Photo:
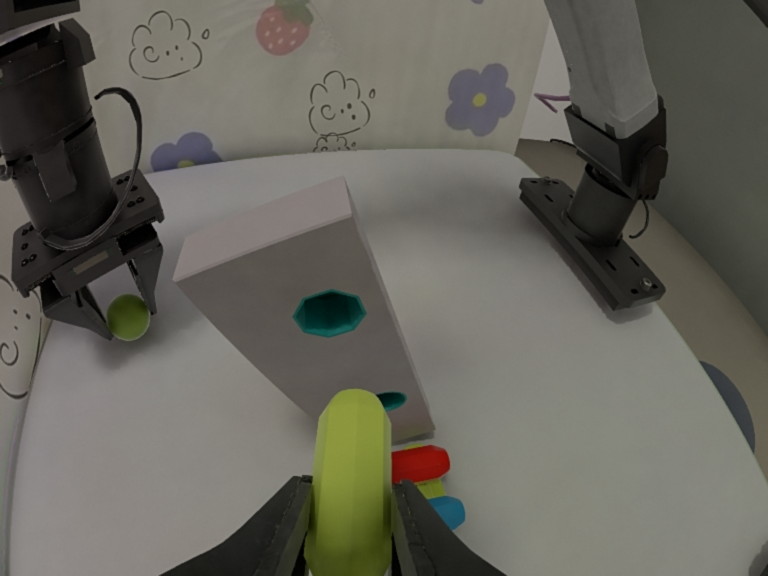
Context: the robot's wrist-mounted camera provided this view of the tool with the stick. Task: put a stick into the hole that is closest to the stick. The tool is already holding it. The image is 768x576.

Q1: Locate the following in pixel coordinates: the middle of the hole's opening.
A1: (329, 315)
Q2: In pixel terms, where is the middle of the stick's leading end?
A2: (356, 400)
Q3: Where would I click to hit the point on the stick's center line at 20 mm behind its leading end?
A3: (352, 464)
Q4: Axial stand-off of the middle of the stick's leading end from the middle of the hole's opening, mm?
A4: 24 mm
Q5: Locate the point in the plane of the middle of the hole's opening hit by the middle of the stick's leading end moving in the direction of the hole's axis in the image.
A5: (345, 334)
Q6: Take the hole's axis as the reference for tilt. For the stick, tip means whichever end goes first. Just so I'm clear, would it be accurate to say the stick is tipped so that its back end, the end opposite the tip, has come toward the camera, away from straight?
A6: Yes
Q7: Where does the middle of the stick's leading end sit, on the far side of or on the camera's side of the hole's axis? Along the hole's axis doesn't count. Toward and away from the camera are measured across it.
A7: far side
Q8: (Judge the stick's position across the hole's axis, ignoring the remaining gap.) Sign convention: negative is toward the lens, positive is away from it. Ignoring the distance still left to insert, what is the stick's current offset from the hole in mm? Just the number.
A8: 11
